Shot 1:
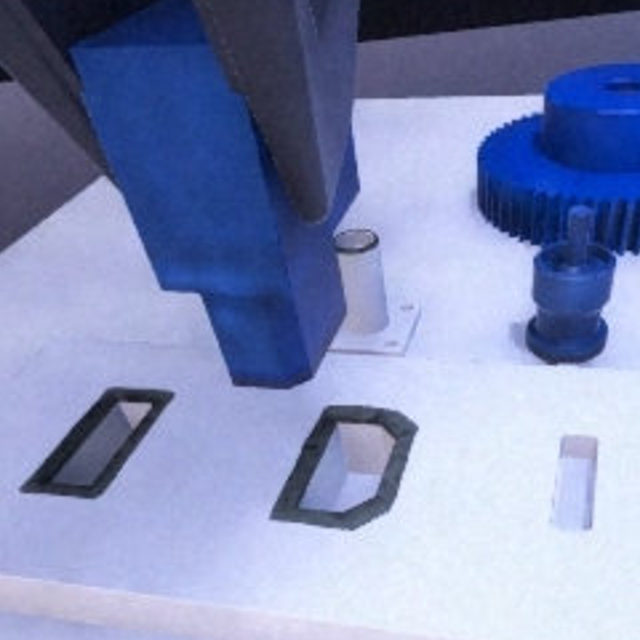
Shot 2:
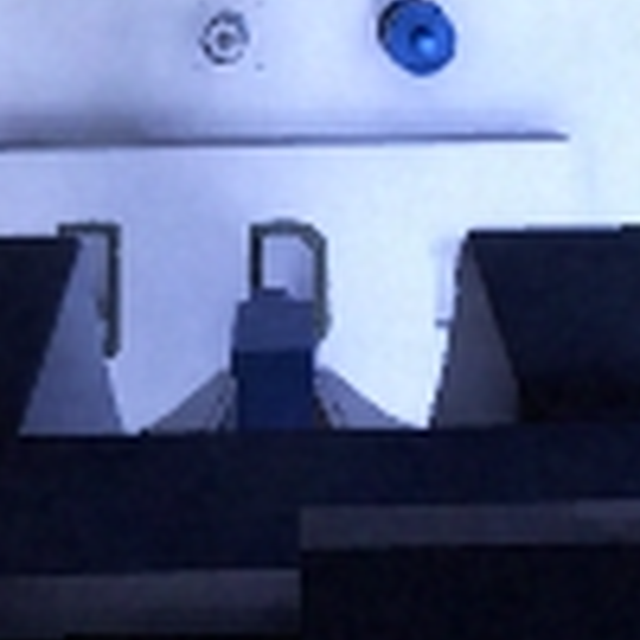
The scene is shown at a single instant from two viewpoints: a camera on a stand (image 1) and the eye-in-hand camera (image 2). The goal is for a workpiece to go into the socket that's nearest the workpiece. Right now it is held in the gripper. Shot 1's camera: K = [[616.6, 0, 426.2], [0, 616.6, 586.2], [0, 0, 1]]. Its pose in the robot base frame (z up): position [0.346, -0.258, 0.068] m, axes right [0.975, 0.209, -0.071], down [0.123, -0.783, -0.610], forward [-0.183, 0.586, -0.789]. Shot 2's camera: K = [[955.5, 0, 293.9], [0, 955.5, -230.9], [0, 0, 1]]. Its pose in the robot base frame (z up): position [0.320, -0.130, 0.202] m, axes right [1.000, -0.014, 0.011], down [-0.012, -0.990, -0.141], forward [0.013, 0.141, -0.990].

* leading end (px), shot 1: [296, 341]
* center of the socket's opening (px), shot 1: [350, 461]
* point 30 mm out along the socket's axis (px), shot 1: [296, 213]
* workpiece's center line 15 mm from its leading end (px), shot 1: [257, 185]
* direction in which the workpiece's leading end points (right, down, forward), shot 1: [0.06, 0.60, 0.80]
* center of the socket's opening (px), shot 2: [289, 287]
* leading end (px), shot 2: [274, 341]
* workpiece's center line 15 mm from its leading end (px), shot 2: [274, 387]
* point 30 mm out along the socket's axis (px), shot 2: [290, 365]
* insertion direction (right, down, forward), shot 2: [-0.01, 0.14, 0.99]
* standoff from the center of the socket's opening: 17.9 mm
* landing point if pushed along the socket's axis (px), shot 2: [275, 297]
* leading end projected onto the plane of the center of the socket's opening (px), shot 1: [329, 468]
